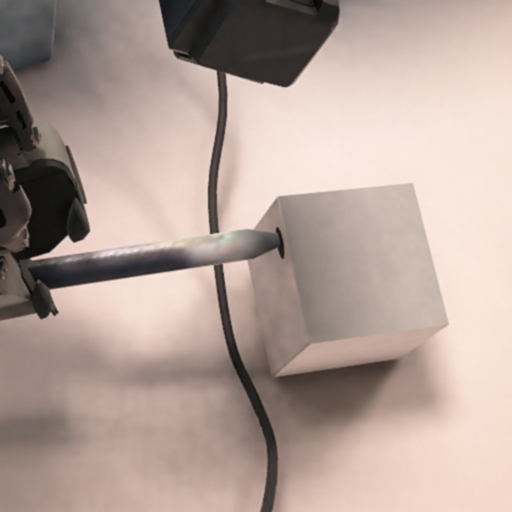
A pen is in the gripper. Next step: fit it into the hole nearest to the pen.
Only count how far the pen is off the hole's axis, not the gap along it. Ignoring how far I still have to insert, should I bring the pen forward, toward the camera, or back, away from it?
I should bring it back.

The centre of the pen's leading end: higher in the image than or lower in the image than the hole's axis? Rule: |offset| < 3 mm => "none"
none

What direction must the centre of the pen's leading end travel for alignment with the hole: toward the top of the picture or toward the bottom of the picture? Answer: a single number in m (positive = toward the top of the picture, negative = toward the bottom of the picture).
-0.0012

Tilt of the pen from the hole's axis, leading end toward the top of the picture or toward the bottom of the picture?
up

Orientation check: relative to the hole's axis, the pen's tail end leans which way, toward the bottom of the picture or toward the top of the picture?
down

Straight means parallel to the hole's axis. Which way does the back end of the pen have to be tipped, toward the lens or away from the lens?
Toward the lens

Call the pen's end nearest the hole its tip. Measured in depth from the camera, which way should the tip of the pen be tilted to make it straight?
Away from the camera
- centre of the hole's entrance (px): (280, 243)
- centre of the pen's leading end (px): (278, 239)
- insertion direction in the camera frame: [0.95, -0.11, 0.31]
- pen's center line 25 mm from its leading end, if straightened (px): (209, 247)
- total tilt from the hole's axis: 8°
